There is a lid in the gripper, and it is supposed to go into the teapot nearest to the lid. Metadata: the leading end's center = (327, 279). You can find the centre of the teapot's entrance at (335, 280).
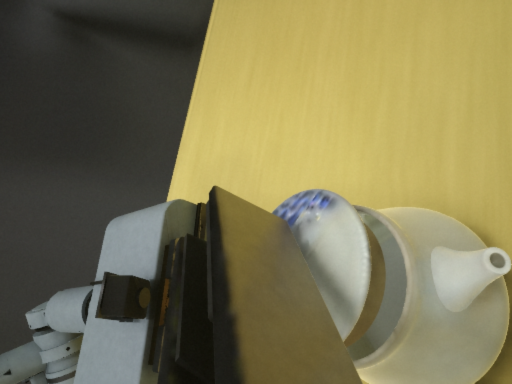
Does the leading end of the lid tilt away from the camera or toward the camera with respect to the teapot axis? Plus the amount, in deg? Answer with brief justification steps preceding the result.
Leading end at (327, 279)
10 mm back along its center line: (309, 273)
If it were straight, that would be at (310, 275)
The difference has a component of 1.3 px away from the camera
At about 2.02 px/mm, that's 1.3 / 2.02 = 0.6 mm
Its back end leans asin(0.6 / 10) = 3° that way, so its leading end points toward the camera
Final answer: 3° toward

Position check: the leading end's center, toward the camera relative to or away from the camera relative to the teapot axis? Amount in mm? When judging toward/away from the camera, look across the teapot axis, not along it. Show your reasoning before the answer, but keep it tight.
Leading end at (327, 279), teapot at (335, 280)
Gap along the axis ≈ 3.9 mm
Pushed straight in, it lands at (333, 280)
Its miss has a component of 2.1 px away from the camera
Scale that way ≈ 2.05 px/mm
Offset = 2.1 / 2.05 = 1.0 mm
Final answer: 1.0 mm away
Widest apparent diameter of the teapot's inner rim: 153 px
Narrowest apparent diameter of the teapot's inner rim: 121 px
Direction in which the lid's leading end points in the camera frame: [0.78, 0.32, 0.53]
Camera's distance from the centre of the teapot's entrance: 15.4 cm
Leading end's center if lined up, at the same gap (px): (329, 279)
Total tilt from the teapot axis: 4°
